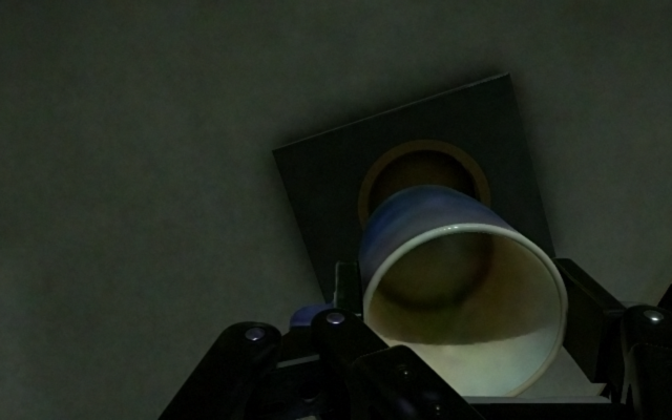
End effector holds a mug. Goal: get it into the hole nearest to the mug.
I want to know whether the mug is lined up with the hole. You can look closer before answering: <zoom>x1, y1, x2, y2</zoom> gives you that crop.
<zoom>290, 100, 560, 370</zoom>
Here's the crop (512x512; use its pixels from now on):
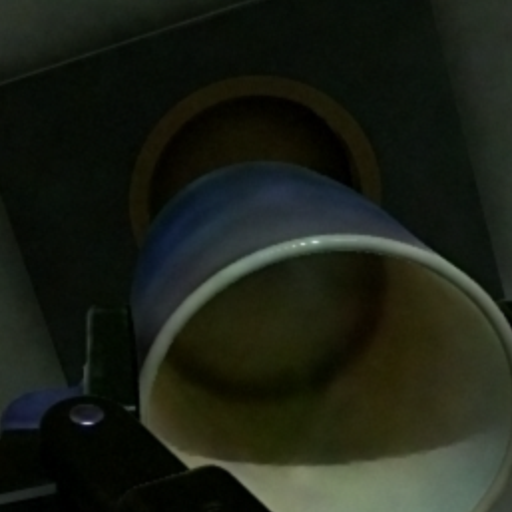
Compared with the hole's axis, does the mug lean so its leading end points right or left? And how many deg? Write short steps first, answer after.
Leading end at [256, 277]
50 mm back along its center line: [306, 378]
If it were straight, that would be at [296, 358]
The difference has a component of 11.3 px right
At about 5.9 px/mm, that's 11.3 / 5.9 = 1.9 mm
Its back end leans asin(1.9 / 50) = 2° that way, so its leading end points left
So: Left, 2°
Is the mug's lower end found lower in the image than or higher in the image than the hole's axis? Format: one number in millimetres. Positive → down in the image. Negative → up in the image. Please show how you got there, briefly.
Leading end at [256, 277], hole at [254, 201]
Gap along the axis ≈ 65.9 mm
Pushed straight in, it lands at [225, 215]
Its miss has a component of 13.7 px down in the image
Scale that way ≈ 3.38 px/mm
Offset = 13.7 / 3.38 = 4.1 mm
So: 4.1
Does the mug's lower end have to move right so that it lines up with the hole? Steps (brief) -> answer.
Leading end at [256, 277], hole at [254, 201]
Gap along the axis ≈ 65.9 mm
Pushed straight in, it lands at [225, 215]
Its miss has a component of 29.0 px left
Scale that way ≈ 3.46 px/mm
Offset = 29.0 / 3.46 = 8.4 mm
So: Yes
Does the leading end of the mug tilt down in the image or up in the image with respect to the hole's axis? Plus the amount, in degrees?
Up, 4°
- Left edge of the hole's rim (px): [148, 200]
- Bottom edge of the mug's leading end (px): [250, 387]
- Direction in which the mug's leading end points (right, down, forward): [0.00, -0.28, 0.96]
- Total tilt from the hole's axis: 5°
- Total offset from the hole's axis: 9.3 mm
